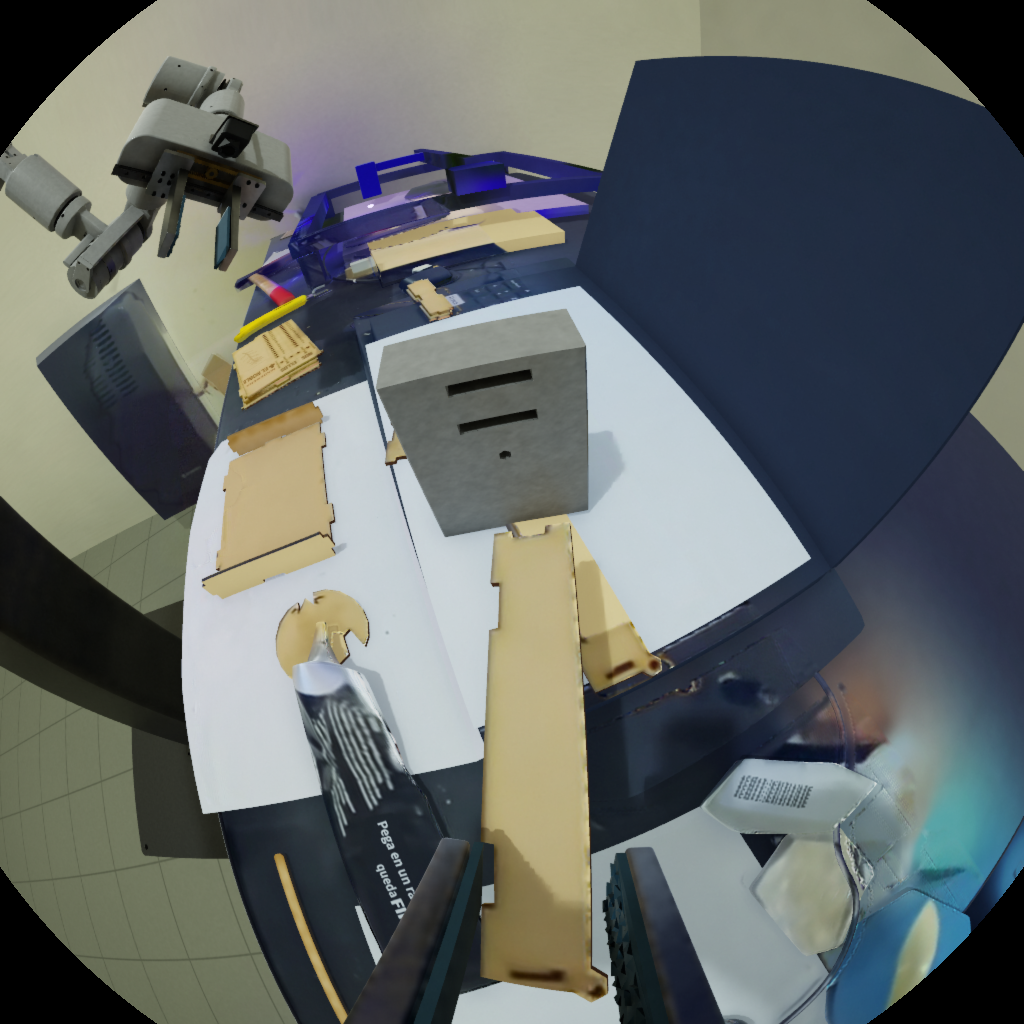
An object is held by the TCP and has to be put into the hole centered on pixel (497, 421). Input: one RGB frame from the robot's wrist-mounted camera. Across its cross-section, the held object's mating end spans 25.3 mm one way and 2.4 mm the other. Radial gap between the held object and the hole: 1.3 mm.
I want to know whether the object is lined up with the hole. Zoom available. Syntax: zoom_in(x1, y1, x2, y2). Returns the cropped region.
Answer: zoom_in(230, 280, 850, 900)
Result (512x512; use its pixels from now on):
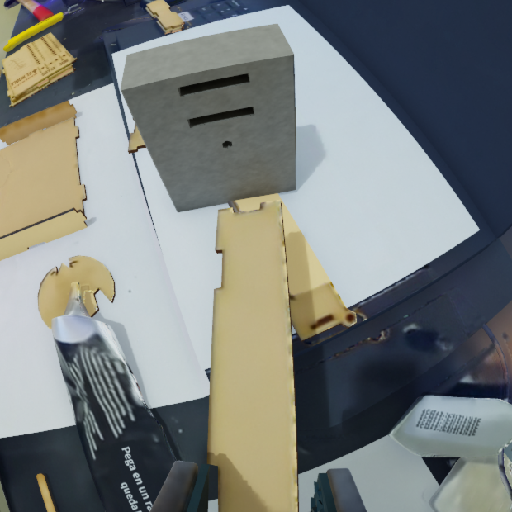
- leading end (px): (249,206)
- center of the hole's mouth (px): (221,117)
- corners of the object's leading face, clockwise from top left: (218,209), (280,198), (281,202), (219,213)
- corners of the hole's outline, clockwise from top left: (187,119), (253,106), (254,115), (189,128)
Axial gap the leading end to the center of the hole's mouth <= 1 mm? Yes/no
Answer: no
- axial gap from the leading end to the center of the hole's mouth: 36 mm
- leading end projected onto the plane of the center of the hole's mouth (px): (236,141)
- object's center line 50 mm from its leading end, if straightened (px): (273,332)
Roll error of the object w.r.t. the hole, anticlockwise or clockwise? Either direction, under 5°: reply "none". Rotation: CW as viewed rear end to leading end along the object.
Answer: anticlockwise
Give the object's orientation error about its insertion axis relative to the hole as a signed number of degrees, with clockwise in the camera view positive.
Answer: -9°
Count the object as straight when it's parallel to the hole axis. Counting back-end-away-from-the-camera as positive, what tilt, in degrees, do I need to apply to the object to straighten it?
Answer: 5 degrees
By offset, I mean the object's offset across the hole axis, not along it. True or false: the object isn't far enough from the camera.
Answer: False
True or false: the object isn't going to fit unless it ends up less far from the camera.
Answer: True
